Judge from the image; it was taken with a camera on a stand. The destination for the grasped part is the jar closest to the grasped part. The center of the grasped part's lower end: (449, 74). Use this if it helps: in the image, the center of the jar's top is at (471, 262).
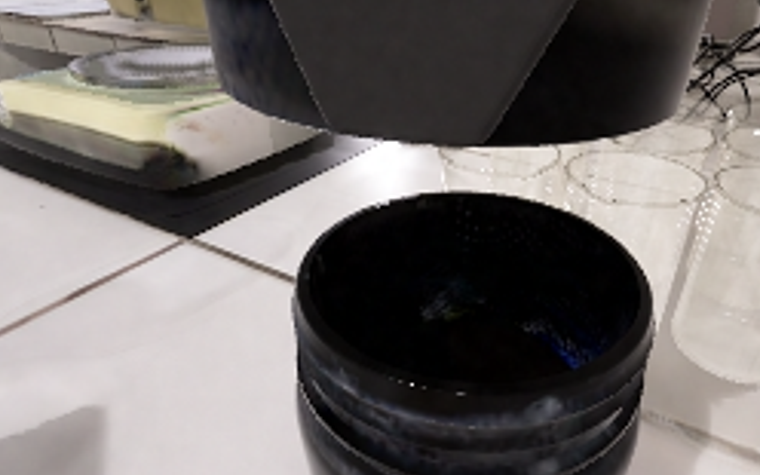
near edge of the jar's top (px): (472, 397)
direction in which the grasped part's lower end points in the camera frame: [-0.04, 0.86, 0.52]
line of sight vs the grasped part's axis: 78°
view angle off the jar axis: 57°
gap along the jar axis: 28.4 mm
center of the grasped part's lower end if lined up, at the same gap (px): (482, 87)
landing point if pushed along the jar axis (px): (445, 237)
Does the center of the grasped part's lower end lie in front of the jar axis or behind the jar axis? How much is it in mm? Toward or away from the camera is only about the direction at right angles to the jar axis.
behind, 7.7 mm
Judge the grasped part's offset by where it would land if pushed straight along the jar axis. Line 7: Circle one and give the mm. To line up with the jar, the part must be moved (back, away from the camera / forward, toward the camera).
Forward, toward the camera, 7.7 mm
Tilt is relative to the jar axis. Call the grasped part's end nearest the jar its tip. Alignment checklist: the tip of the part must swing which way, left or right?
right
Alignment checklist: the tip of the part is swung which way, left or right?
left
